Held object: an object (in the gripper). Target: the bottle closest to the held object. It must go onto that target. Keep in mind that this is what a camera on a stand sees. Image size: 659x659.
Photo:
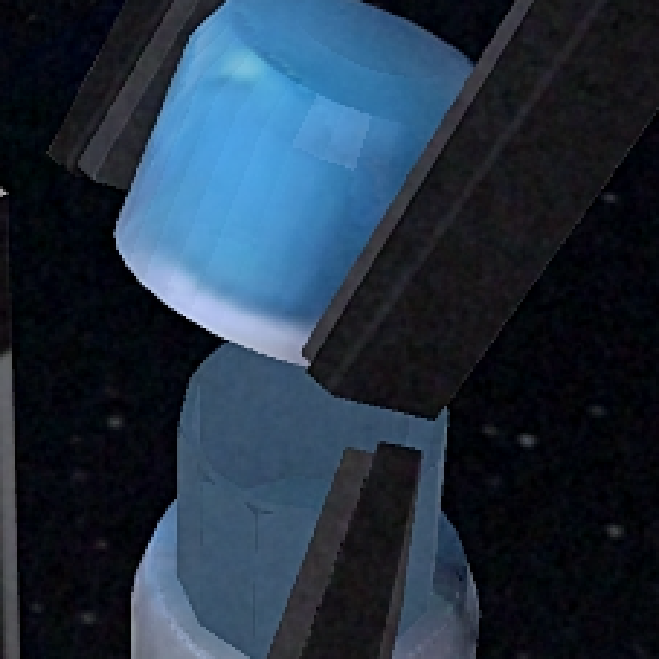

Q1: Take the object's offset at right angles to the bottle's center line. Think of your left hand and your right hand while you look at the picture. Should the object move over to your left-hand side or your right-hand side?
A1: It should move over to the right-hand side.
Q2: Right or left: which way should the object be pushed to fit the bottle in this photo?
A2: It should be pushed to the right.
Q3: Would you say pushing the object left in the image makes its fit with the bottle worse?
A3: Yes
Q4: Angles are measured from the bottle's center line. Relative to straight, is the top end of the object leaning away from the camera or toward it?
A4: It leans 22 degrees away from the camera.
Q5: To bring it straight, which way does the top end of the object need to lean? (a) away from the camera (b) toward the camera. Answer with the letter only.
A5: b
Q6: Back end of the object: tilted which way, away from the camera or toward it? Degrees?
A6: Away from the camera, 22°
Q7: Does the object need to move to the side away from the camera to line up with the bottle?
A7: Yes
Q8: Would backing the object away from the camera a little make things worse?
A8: No
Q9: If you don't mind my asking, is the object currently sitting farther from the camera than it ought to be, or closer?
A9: closer
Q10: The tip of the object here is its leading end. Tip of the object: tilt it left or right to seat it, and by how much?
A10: Right by 18°
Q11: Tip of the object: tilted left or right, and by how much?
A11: Left by 18°
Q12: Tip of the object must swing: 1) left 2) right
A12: 2
